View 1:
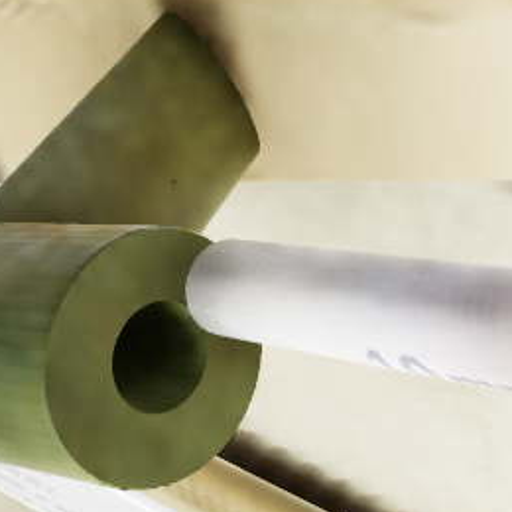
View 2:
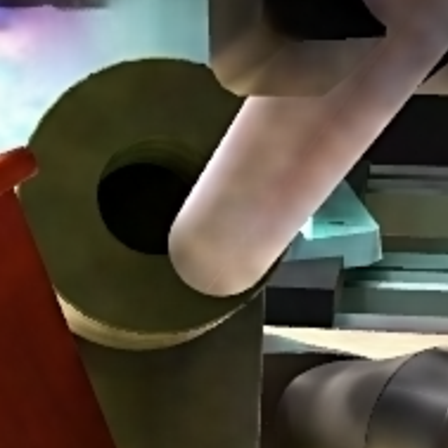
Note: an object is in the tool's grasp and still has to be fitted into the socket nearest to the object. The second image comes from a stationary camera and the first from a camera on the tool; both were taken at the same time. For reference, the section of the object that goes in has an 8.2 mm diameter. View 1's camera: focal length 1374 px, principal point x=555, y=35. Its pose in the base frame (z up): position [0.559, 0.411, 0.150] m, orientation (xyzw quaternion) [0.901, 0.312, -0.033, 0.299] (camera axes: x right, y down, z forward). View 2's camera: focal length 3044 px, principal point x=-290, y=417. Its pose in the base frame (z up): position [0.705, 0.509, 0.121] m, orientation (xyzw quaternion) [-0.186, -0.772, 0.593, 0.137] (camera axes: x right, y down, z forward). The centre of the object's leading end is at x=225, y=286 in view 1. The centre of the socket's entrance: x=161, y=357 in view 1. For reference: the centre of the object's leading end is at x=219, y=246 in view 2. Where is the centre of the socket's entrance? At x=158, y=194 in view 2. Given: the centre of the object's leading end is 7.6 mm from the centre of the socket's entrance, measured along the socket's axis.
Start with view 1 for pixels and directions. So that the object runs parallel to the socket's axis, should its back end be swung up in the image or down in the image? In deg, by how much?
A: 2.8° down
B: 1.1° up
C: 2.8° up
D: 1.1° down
C
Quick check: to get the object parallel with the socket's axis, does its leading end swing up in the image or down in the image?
Down
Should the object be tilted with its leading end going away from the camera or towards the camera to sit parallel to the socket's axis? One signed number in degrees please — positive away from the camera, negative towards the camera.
-6.0
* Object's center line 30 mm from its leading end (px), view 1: x=450, y=319
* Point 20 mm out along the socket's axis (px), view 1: x=310, y=375
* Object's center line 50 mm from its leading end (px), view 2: x=323, y=98
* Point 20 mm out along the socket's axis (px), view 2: x=175, y=168
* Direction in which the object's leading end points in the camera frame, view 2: [0.03, 0.13, 0.99]
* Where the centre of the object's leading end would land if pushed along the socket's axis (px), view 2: x=211, y=254
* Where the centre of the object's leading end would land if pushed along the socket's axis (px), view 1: x=172, y=282
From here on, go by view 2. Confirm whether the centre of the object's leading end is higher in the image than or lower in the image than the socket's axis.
Lower
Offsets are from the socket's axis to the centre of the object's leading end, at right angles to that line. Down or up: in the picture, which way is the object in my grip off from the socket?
down
